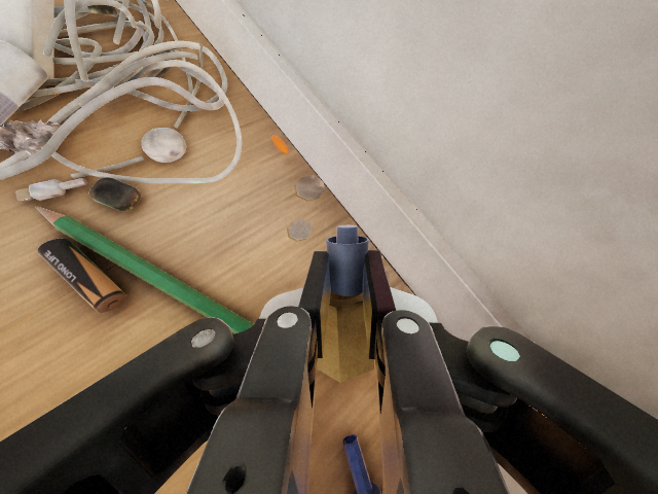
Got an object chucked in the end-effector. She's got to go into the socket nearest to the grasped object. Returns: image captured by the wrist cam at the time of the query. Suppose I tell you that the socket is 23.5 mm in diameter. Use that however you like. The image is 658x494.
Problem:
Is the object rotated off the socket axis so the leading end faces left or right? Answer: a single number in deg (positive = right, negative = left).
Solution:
-2
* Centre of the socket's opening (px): (340, 288)
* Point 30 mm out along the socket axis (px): (337, 232)
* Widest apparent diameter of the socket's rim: 45 px
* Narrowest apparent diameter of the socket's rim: 20 px
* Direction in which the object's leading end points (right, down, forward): [0.03, 0.97, 0.24]
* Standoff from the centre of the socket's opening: 0.7 cm
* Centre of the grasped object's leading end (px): (347, 289)
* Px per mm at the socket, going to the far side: 0.8
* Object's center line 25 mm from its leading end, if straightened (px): (345, 234)
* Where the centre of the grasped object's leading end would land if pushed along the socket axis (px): (348, 303)
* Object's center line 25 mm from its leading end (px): (347, 233)
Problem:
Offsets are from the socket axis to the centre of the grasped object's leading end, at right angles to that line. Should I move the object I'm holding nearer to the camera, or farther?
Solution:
I should move it farther.
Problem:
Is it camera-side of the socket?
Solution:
Yes.
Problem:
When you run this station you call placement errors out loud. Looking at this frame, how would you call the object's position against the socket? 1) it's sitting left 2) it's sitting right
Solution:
2
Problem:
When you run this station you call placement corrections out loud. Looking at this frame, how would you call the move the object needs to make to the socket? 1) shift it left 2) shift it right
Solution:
1
